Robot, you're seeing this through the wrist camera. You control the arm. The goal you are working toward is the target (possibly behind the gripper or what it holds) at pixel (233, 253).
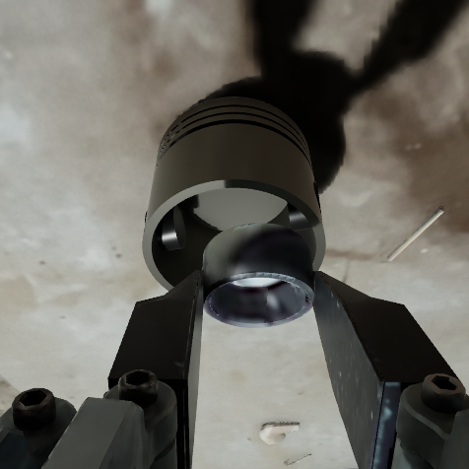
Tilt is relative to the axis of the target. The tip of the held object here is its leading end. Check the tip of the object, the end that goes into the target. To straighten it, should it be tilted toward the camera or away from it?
Away from it

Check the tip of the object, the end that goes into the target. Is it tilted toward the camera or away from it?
Toward the camera

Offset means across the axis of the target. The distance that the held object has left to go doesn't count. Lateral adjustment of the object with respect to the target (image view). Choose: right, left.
Left

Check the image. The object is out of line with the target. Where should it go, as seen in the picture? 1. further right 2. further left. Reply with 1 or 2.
2

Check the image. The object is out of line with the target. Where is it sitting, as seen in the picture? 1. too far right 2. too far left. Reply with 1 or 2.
1

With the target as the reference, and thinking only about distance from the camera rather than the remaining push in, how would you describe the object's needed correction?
Further from the camera

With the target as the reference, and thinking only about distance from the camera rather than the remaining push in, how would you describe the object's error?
Closer to the camera than the target

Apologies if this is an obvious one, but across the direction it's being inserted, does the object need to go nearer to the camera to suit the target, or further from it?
further
